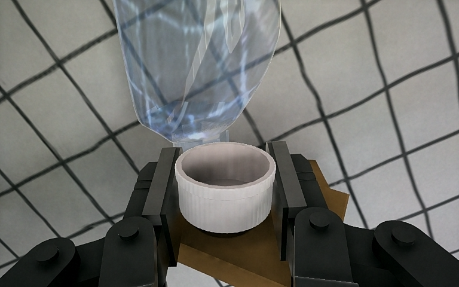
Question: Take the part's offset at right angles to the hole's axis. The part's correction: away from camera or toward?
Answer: Away from the camera.
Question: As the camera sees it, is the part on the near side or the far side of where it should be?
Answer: the near side
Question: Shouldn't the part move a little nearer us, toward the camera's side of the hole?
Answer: No
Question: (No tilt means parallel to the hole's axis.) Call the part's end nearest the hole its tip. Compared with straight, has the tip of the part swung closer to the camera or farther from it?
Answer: closer
